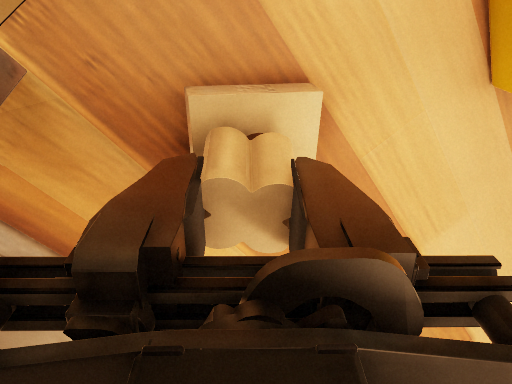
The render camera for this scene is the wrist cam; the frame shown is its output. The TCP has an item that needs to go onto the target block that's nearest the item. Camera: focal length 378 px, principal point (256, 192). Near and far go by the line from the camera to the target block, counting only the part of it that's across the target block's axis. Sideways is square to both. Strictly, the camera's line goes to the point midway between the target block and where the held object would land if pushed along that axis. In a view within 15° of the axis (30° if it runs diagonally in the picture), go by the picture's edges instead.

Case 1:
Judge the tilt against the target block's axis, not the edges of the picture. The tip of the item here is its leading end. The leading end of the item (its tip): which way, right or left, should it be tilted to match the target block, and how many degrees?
Left, 14.8°
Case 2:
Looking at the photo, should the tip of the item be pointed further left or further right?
It should be pointed further left.
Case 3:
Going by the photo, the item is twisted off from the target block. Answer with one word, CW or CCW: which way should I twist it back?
CCW
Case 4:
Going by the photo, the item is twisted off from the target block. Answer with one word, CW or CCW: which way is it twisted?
CW
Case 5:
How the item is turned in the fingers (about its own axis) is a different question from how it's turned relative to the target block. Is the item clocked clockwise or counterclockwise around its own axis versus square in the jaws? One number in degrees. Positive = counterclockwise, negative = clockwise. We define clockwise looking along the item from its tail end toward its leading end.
-7.2
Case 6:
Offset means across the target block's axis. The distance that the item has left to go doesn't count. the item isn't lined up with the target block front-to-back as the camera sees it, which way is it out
forward, toward the camera
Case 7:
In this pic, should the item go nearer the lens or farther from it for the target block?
Farther
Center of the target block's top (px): (257, 156)
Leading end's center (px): (246, 163)
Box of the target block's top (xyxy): [187, 86, 324, 219]
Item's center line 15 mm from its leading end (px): (246, 192)
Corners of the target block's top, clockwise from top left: (187, 96), (324, 86), (311, 202), (197, 219)
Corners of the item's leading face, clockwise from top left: (206, 123), (295, 134), (280, 198), (201, 190)
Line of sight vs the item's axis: 33.1°
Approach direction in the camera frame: [-0.27, -0.53, 0.80]
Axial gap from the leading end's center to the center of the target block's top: 5.3 mm
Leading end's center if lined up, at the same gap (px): (262, 163)
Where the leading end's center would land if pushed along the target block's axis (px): (242, 156)
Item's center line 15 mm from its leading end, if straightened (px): (259, 188)
